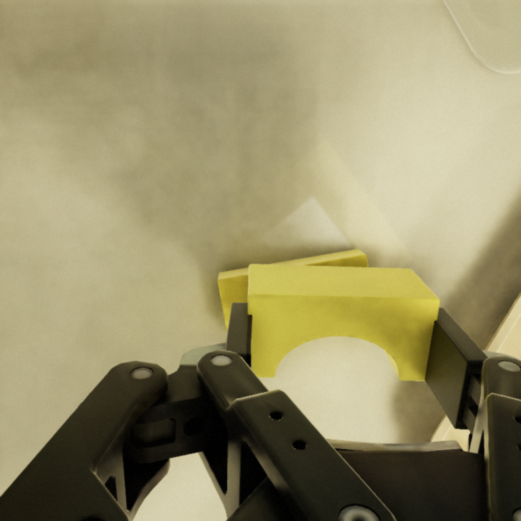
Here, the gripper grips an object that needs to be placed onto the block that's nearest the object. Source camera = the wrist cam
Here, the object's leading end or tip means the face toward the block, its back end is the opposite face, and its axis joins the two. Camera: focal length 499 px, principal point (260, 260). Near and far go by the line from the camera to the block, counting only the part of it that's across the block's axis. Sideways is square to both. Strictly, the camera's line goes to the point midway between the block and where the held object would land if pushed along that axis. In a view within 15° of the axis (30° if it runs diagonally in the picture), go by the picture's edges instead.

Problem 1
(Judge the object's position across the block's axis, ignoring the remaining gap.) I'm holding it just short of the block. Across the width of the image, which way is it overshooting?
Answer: To the right.
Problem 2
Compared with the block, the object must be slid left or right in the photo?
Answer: Left
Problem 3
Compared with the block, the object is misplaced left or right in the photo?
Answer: Right
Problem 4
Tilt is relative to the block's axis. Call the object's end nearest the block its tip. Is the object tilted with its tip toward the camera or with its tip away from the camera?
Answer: It's tilted 6° with its tip toward the camera.
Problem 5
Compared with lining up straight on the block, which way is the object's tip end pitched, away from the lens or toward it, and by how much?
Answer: Toward the lens, 6°
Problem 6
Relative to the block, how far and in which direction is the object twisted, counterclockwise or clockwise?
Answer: It's twisted 11° clockwise.
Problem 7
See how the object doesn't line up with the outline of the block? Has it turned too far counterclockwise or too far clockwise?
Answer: clockwise
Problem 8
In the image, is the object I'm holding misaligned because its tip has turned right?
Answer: Yes
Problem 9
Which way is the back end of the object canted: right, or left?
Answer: It's canted left.
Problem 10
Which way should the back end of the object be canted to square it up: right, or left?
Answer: It should be canted right.
